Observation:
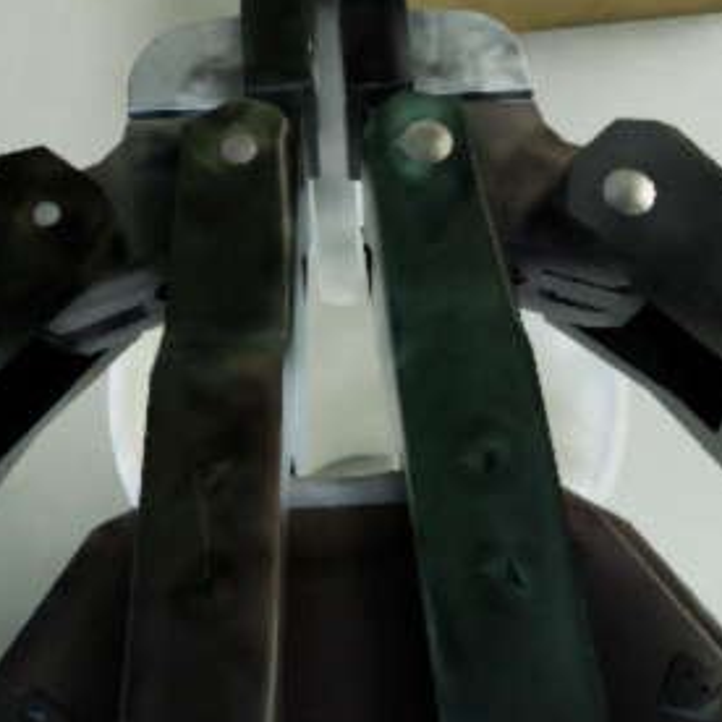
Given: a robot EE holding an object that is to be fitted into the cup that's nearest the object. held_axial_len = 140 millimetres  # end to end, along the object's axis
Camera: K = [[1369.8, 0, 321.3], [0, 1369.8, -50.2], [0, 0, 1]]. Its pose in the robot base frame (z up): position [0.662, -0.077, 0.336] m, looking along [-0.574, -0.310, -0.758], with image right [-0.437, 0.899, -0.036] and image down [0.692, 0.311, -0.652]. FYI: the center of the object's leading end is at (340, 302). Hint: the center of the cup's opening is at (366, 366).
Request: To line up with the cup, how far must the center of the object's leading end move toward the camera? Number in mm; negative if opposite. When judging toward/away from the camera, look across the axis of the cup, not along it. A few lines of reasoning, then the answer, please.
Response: Bottom at (340, 302), cup at (366, 366)
Gap along the axis ≈ 2.7 mm
Pushed straight in, it lands at (340, 309)
Its miss has a component of 57.9 px away from the camera
Scale that way ≈ 5.52 px/mm
Offset = 57.9 / 5.52 = 10.5 mm
Final answer: 10.5
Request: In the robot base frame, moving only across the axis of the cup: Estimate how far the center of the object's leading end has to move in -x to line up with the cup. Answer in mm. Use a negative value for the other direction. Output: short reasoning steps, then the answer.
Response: Move right ≈ 4.0 mm, along [-0.46, 0.89, 0.00]
Move away from the camera ≈ -10.5 mm, along [-0.89, -0.46, 0.00]
x: 4.0 × -0.46 + -10.5 × -0.89 = 7.5 mm
Final answer: -7.5
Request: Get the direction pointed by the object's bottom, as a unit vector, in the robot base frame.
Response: [-0.02, -0.01, -1.00]
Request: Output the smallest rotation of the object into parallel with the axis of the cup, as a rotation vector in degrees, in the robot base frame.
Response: [1, -1, 0]
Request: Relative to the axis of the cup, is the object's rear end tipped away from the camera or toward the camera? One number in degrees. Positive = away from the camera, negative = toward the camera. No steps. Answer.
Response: -1
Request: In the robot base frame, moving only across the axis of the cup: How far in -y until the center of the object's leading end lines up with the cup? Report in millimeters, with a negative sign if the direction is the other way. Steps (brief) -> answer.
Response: Move right ≈ 4.0 mm, along [-0.46, 0.89, 0.00]
Move away from the camera ≈ -10.5 mm, along [-0.89, -0.46, 0.00]
y: 4.0 × 0.89 + -10.5 × -0.46 = 8.4 mm
Final answer: -8.4
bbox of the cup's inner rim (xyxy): [125, 157, 611, 629]
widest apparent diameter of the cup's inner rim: 490 px
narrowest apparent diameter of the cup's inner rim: 469 px
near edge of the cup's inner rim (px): (379, 629)
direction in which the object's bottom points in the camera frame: [0.04, 0.63, 0.77]
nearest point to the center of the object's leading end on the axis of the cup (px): (366, 359)
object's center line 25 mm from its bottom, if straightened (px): (336, 229)
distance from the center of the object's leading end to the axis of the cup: 11.2 mm
